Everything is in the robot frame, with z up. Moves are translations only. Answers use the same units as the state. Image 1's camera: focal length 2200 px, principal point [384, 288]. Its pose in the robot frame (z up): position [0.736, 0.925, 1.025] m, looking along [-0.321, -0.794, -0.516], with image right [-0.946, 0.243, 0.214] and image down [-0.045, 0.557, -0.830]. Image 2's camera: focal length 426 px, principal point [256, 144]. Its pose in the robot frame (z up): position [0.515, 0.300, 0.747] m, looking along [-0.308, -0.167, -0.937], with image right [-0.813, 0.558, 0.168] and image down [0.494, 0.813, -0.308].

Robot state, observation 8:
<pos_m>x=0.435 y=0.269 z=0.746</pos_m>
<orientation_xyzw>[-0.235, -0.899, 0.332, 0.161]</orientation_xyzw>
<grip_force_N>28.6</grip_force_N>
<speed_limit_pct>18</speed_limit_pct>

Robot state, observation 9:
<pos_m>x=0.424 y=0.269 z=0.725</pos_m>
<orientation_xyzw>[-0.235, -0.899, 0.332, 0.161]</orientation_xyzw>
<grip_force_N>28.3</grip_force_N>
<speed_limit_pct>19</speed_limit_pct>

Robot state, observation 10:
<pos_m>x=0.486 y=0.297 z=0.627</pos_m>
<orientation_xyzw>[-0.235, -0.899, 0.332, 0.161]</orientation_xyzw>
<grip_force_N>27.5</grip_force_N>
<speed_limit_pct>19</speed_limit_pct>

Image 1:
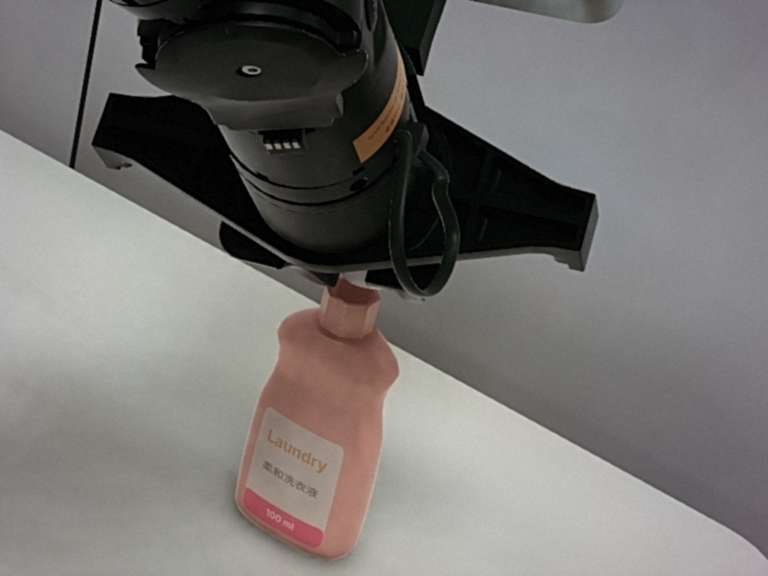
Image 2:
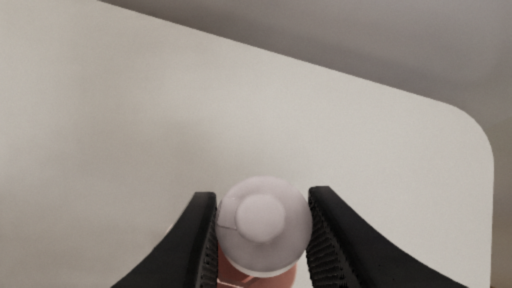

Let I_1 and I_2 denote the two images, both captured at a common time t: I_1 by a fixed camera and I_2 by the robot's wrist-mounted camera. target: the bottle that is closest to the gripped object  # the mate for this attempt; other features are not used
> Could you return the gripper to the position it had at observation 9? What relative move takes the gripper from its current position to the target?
x=-0.062 y=-0.028 z=0.098
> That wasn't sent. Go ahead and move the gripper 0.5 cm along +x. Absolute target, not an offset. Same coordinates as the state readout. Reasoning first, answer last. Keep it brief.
Now at x=0.486 y=0.297 z=0.627
Move by x=0.005 y=0.000 z=0.000
x: 0.486 + 0.005 = 0.491
y: 0.297 + 0.000 = 0.297
z: 0.627 + 0.000 = 0.627
Answer: x=0.491 y=0.297 z=0.627
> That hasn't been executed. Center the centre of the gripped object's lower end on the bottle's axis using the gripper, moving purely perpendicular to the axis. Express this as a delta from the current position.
x=0.007 y=0.001 z=0.000
